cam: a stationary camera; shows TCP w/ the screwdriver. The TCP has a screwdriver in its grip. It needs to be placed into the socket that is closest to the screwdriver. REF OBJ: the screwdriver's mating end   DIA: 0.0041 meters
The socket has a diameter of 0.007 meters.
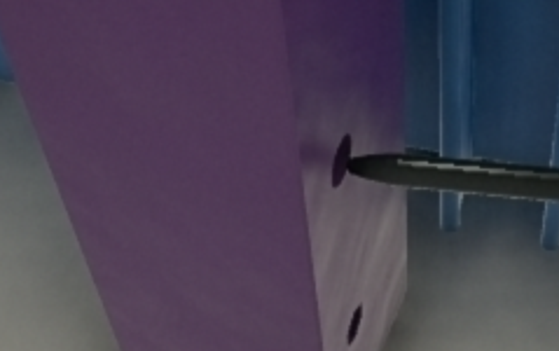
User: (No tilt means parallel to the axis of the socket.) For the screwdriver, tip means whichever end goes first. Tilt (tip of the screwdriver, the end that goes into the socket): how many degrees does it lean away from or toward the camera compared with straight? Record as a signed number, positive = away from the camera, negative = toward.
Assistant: -8°

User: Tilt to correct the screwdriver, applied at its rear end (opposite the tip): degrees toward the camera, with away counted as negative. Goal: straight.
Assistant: 8°

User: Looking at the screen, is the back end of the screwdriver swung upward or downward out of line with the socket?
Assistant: upward
